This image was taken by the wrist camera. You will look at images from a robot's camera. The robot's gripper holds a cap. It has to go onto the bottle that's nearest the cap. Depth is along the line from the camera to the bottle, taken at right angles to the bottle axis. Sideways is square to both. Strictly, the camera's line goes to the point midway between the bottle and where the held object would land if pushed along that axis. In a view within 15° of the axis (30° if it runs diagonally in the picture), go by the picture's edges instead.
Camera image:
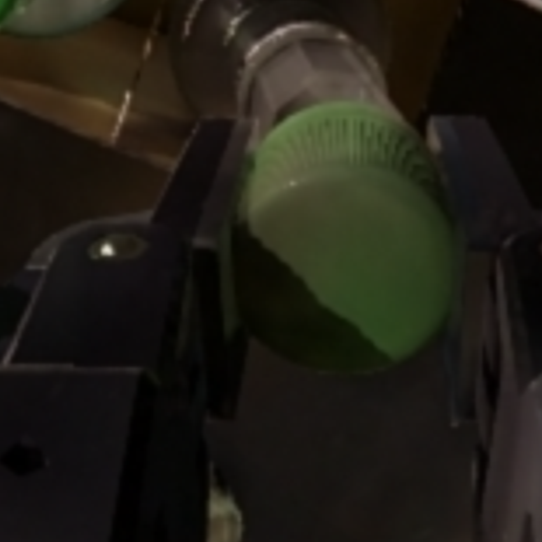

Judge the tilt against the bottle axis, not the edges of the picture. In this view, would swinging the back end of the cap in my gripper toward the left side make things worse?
Yes

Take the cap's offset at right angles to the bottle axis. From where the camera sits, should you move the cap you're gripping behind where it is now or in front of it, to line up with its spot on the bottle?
In front

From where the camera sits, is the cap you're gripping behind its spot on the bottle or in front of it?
Behind
